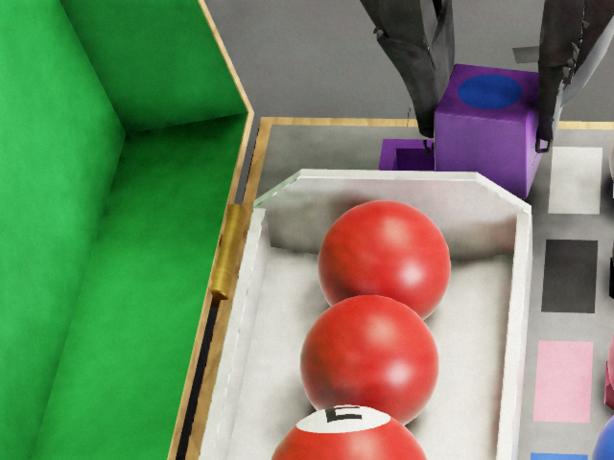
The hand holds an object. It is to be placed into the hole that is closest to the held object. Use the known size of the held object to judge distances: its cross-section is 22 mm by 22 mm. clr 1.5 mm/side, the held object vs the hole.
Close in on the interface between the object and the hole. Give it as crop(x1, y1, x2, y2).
crop(294, 80, 614, 400)
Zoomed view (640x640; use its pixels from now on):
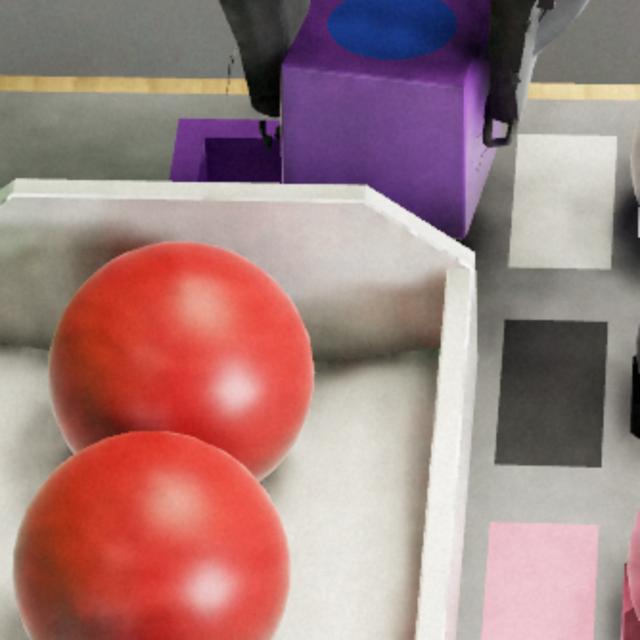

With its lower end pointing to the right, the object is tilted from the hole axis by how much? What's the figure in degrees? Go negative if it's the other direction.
-2

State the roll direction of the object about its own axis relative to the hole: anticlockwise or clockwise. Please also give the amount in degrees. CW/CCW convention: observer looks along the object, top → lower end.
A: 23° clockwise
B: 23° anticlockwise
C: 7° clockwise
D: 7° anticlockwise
C

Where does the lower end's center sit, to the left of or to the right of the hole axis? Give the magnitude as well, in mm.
Right, 12 mm

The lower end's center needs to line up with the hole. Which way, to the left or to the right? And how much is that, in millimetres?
Left, 12 mm

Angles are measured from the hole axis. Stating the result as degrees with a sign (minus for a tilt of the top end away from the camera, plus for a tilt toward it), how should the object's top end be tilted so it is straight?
+6°

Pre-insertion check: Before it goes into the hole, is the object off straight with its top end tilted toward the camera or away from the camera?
Its top end is tilted 6° away from the camera.

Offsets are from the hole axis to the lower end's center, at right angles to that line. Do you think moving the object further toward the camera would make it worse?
Yes

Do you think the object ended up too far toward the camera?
Yes
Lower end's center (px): (392, 179)
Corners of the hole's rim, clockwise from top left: (205, 135), (410, 141), (393, 279), (180, 272)
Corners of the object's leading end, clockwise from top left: (323, 118), (501, 139), (464, 243), (281, 220)
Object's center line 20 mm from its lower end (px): (392, 38)
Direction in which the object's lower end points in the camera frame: [0.05, 0.80, 0.59]
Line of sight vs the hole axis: 48°
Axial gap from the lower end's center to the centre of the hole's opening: 6 mm
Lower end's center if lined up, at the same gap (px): (294, 169)
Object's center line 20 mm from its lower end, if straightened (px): (387, 50)
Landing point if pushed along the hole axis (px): (394, 216)
